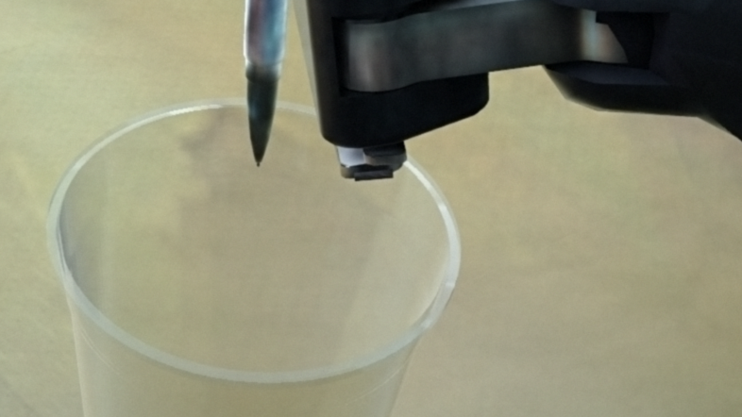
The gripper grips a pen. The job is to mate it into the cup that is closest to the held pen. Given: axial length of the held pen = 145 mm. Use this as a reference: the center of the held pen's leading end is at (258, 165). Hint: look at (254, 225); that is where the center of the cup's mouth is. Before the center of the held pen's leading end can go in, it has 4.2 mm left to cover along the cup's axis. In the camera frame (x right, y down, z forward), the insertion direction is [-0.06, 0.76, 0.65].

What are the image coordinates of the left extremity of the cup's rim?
(61, 204)
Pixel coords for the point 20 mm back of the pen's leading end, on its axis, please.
(262, 93)
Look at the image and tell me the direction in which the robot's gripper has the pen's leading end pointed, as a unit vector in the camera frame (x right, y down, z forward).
[-0.03, 0.79, 0.61]
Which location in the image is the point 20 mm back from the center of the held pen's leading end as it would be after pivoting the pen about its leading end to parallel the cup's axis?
(265, 96)
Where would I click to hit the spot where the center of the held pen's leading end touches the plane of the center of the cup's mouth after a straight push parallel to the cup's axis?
(256, 179)
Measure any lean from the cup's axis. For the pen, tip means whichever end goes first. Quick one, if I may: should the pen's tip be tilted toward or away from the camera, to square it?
Away
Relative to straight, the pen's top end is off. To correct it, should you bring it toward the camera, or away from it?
toward
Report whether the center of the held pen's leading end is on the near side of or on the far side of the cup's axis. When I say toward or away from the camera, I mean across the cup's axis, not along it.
Far side
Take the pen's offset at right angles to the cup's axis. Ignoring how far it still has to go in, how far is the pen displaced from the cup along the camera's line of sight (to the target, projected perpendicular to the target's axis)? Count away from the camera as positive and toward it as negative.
+15.3 mm
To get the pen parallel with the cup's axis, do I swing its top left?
No
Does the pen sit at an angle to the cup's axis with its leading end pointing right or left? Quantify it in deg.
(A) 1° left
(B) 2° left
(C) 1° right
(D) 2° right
D
